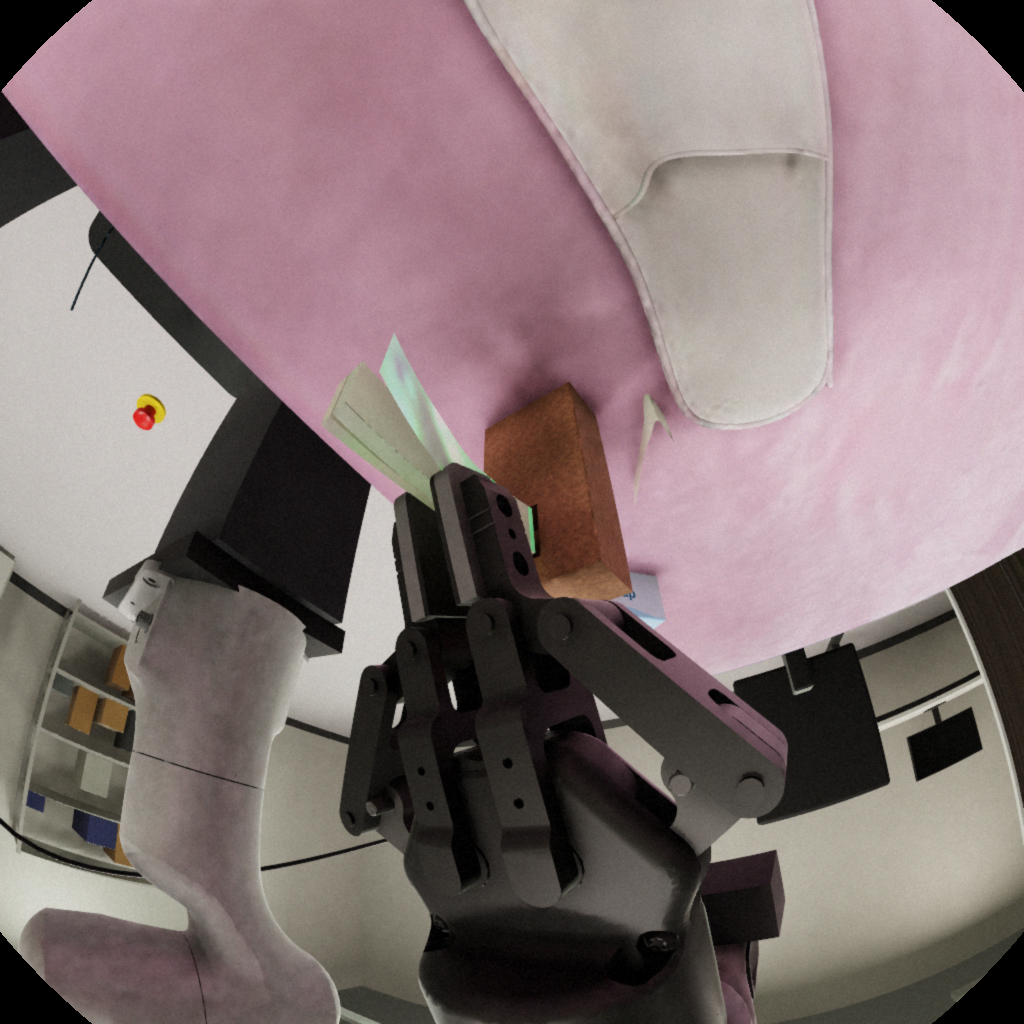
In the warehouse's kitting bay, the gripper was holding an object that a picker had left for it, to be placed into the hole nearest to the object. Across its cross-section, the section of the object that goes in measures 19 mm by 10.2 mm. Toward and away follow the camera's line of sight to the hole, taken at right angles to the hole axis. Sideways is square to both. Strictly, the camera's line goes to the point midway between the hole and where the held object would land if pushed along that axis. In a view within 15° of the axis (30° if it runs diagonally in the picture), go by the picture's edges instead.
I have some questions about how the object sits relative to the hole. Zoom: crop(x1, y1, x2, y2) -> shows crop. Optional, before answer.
crop(350, 390, 590, 630)
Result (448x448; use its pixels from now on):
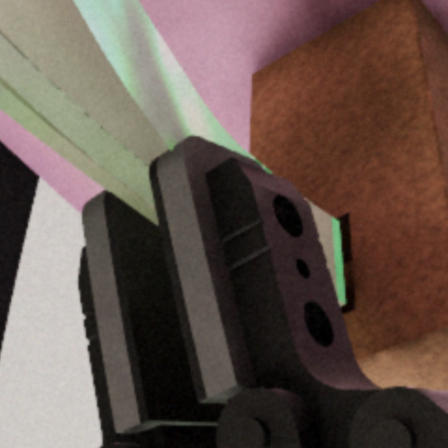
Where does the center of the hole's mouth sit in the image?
x=322, y=271
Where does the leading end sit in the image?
x=321, y=271
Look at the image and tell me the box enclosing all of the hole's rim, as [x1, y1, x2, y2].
[293, 212, 355, 333]
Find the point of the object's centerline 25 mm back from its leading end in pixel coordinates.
x=230, y=198
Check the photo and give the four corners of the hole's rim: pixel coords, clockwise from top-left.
x=293, y=239, x=349, y=212, x=355, y=309, x=294, y=333
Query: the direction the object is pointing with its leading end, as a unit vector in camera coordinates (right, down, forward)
[0.60, 0.51, 0.62]
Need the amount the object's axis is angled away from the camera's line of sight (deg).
49
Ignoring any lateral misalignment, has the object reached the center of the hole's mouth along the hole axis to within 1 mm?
No
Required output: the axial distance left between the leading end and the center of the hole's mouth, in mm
2.8
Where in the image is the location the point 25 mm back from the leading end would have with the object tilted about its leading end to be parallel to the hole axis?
x=232, y=199
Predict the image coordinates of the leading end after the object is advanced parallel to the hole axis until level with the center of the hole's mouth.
x=330, y=278
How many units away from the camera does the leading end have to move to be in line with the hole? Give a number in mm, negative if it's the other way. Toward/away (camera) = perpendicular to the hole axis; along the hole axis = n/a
2.8
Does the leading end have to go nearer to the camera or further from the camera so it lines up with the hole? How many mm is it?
2.8 mm further
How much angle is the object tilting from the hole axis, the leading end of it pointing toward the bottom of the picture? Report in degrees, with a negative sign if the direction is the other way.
0
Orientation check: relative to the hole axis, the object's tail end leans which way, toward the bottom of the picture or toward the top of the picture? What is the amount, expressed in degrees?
0°
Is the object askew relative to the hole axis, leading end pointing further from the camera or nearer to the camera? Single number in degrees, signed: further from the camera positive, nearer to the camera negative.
-1
